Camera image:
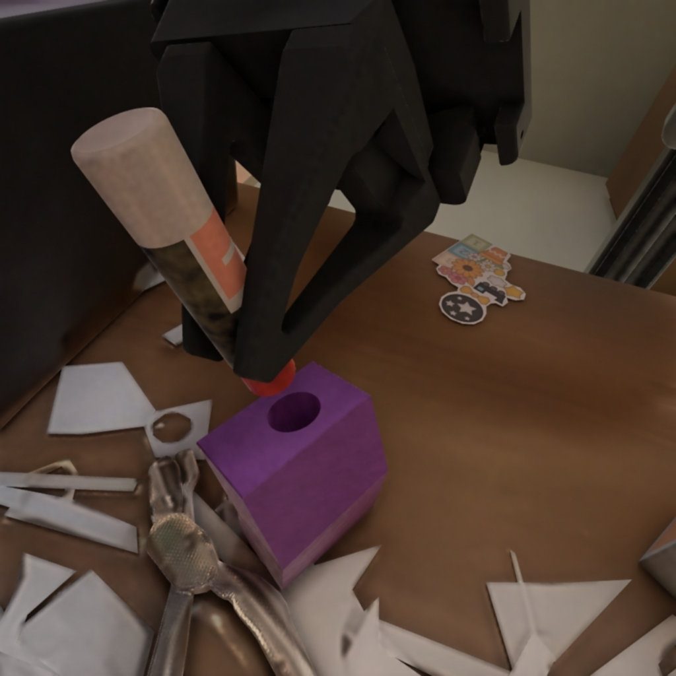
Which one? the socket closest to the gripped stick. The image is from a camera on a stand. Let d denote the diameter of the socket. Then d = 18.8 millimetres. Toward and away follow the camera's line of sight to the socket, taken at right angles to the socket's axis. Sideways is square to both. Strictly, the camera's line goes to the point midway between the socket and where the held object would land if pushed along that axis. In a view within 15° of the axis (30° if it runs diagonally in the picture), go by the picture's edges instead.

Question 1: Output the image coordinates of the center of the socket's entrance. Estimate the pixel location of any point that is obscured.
(293, 411)

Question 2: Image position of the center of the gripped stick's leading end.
(272, 375)

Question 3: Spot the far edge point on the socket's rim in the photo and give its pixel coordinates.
(287, 394)

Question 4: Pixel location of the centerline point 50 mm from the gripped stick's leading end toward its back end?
(199, 261)

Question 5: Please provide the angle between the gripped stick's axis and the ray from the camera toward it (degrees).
40°

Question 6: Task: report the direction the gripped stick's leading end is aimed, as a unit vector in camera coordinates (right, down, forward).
[0.23, 0.61, 0.76]

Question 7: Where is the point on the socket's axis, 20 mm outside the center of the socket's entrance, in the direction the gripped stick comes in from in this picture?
(276, 366)

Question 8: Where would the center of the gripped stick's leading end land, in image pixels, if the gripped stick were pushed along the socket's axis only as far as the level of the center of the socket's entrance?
(284, 405)

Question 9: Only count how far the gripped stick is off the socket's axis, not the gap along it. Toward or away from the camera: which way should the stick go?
Toward the camera

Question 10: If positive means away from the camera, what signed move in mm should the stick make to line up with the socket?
-5 mm

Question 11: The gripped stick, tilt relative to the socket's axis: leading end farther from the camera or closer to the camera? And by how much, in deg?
Farther, 14°

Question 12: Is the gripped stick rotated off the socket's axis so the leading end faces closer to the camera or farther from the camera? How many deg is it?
Farther, 14°

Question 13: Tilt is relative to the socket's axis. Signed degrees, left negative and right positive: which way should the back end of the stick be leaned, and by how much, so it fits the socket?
+7°

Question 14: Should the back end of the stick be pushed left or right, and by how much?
Right, 7°
